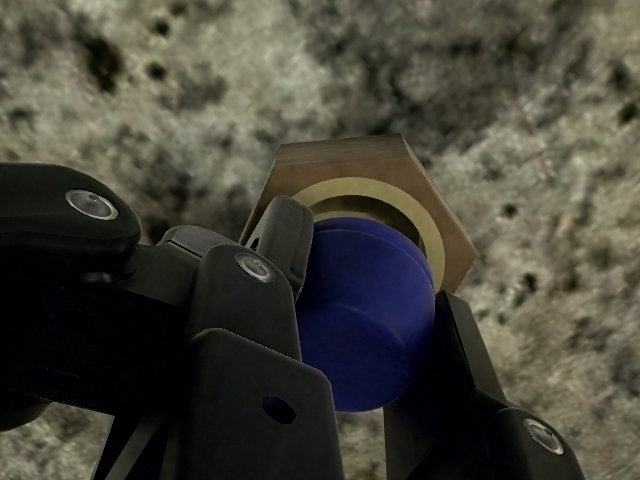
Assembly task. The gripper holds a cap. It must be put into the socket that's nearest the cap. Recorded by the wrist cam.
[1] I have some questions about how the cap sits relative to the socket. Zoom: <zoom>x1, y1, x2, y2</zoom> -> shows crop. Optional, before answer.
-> <zoom>190, 10, 540, 360</zoom>
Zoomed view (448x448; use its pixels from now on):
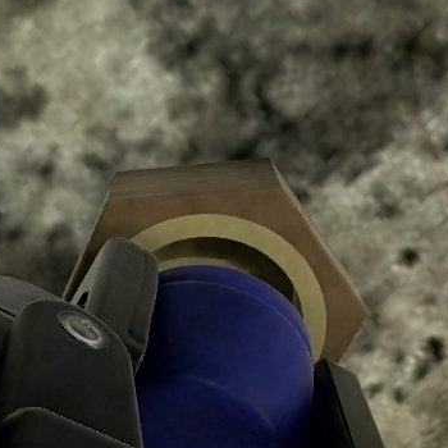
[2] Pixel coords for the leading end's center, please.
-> [212, 341]
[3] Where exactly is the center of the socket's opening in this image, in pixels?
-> [205, 329]
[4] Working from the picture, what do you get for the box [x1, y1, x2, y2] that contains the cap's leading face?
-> [117, 259, 313, 414]
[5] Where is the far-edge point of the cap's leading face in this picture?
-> [221, 413]
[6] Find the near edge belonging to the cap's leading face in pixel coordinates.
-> [202, 259]
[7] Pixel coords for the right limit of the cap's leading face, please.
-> [313, 350]
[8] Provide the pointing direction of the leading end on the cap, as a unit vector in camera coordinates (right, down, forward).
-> [0.22, -0.59, 0.78]
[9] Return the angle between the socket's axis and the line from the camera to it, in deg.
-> 26
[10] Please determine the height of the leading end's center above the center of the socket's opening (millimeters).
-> 12.7
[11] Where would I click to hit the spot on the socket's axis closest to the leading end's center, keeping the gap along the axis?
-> [207, 365]
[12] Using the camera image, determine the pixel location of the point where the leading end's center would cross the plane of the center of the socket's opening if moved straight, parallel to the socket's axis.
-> [210, 307]
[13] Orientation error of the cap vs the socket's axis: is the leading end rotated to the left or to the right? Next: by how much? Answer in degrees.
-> 12° right
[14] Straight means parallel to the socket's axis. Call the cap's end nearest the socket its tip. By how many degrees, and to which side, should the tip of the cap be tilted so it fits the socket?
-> 12° to the left
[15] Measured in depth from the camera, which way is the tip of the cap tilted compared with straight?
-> Toward the camera
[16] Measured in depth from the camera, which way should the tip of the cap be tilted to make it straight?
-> Away from the camera
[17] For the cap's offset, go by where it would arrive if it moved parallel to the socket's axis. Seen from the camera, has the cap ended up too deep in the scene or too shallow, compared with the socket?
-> Too shallow
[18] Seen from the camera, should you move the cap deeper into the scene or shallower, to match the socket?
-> Deeper
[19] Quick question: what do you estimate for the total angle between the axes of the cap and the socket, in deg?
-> 18
